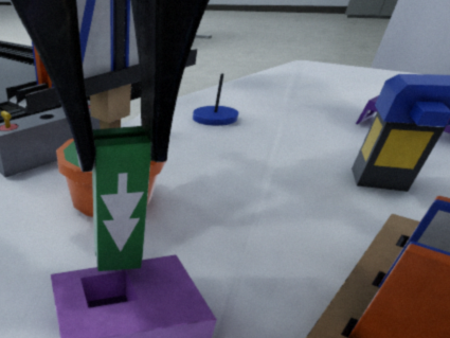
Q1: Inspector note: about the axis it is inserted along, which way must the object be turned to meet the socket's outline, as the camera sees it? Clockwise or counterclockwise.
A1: counterclockwise

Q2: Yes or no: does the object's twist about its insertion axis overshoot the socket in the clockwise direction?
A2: Yes

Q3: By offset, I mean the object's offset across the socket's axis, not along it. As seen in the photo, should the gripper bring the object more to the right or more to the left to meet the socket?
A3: It should bring it more to the left.

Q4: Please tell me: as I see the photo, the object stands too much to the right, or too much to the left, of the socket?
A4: Too much to the right

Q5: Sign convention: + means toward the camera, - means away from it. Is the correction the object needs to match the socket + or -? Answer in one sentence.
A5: The correction is +.
